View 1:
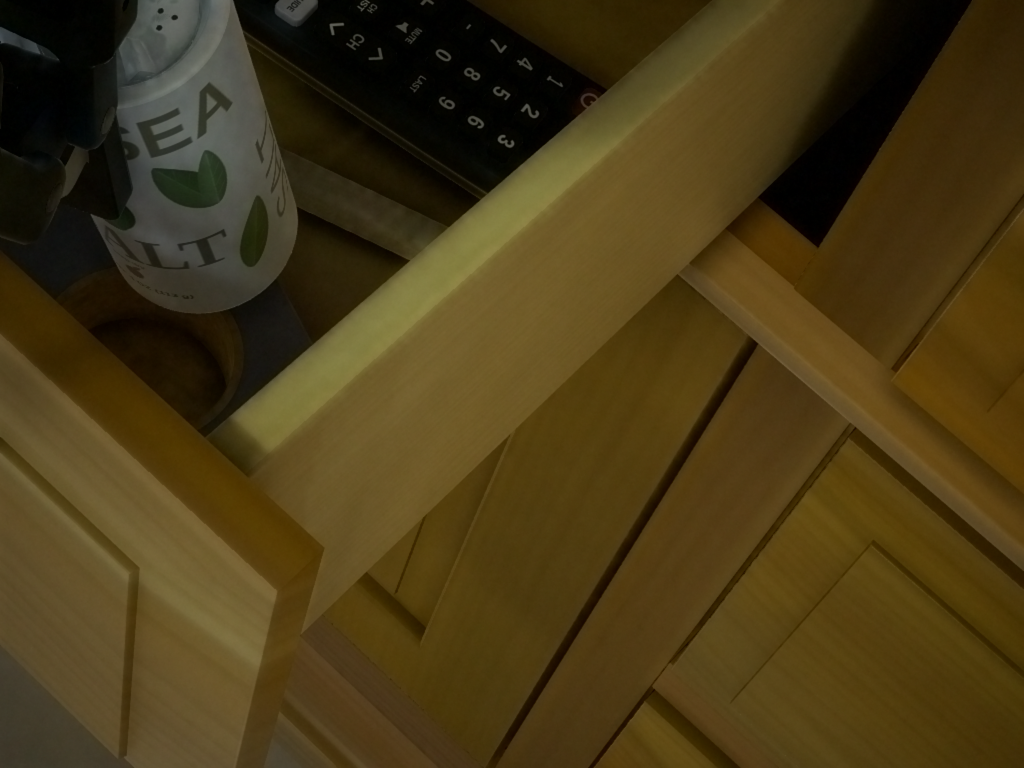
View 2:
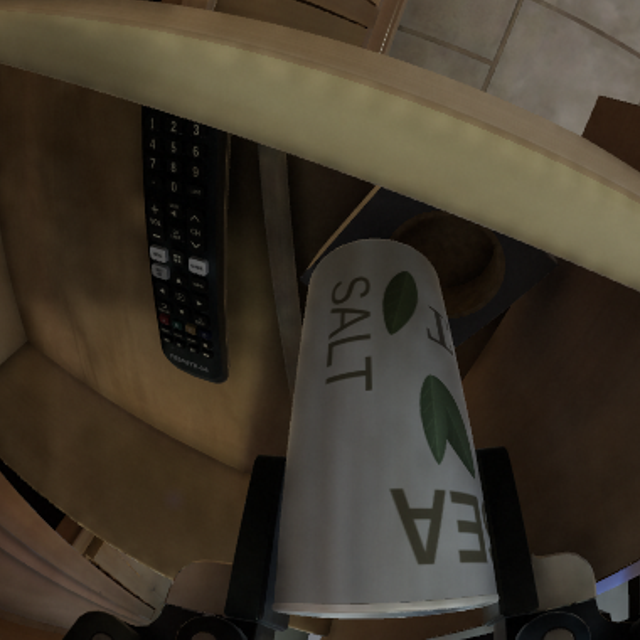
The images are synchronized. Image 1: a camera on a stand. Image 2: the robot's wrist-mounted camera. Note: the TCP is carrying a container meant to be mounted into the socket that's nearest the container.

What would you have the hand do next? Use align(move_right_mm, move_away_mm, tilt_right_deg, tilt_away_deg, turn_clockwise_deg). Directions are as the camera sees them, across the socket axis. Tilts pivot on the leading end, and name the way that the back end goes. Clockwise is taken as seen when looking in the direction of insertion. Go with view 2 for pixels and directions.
align(21.4, 0.7, -13, -8, 0)
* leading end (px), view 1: (205,231)
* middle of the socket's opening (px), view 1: (140,352)
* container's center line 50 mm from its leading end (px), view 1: (159,118)
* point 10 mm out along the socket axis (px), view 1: (142,329)
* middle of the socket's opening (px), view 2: (443,268)
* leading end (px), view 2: (374,289)
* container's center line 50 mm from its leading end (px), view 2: (379,433)
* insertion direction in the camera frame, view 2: [0.18, -0.41, 0.90]
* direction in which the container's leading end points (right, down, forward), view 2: [-0.03, -0.55, 0.83]
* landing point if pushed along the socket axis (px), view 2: (386,255)
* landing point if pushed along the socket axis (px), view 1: (199,287)

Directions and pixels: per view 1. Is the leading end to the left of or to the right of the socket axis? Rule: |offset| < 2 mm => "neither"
right

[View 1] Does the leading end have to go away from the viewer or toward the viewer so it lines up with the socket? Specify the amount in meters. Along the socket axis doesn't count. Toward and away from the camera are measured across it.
toward, 0.0181 m

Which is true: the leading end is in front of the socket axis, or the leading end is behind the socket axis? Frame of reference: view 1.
behind
